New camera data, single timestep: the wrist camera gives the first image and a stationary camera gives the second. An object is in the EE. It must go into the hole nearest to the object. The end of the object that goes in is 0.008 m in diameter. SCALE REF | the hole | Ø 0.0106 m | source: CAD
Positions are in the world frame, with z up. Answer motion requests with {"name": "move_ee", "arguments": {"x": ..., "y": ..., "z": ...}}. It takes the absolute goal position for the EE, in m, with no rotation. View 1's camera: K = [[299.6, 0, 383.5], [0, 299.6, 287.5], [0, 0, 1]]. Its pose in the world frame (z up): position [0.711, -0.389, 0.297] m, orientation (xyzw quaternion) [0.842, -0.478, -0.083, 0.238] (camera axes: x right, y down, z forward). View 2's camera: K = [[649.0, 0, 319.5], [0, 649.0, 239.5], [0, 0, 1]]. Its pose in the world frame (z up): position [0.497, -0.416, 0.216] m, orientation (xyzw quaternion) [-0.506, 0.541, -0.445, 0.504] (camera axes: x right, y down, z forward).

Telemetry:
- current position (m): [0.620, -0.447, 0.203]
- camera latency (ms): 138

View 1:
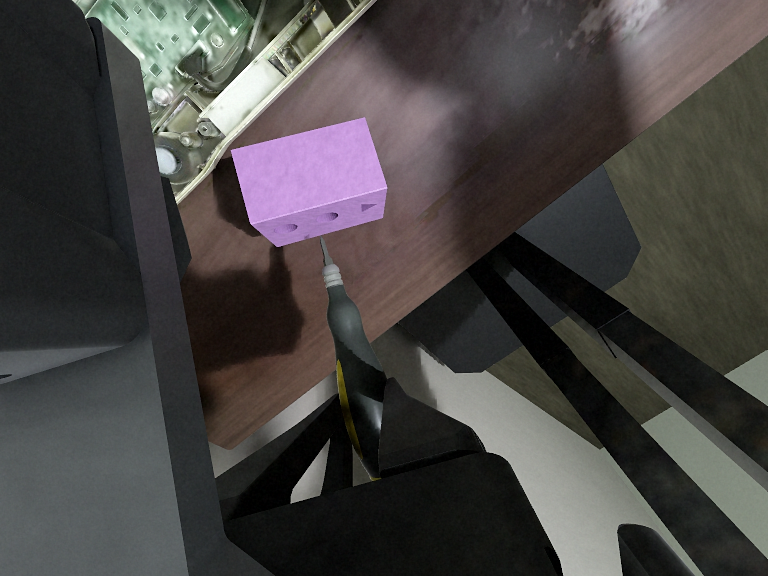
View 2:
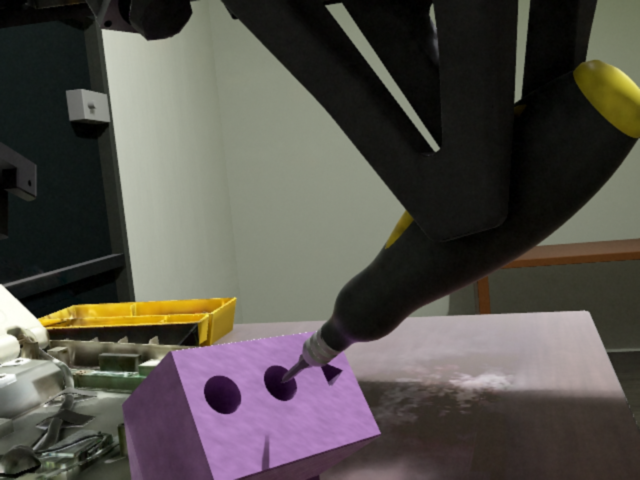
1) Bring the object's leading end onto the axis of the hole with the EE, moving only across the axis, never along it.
{"name": "move_ee", "arguments": {"x": 0.625, "y": -0.450, "z": 0.204}}
